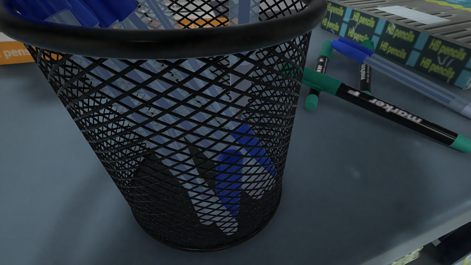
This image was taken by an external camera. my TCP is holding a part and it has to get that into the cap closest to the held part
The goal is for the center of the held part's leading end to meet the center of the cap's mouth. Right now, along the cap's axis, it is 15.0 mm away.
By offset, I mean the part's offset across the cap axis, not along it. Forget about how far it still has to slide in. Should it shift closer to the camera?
Yes
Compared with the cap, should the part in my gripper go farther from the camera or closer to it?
It should go closer to the camera.
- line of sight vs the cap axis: 45.3 degrees
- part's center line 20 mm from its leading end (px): (241, 73)
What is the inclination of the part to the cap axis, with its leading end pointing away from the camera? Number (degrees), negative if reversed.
6.0
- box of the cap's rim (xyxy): [221, 149, 241, 163]
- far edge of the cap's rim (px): (231, 149)
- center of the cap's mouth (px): (231, 156)
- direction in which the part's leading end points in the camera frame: [-0.03, 0.70, 0.71]
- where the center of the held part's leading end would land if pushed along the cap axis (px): (237, 152)
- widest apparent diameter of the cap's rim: 19 px
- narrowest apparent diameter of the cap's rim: 14 px
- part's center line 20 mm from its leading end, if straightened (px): (241, 70)
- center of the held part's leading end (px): (238, 122)
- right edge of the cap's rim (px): (241, 156)
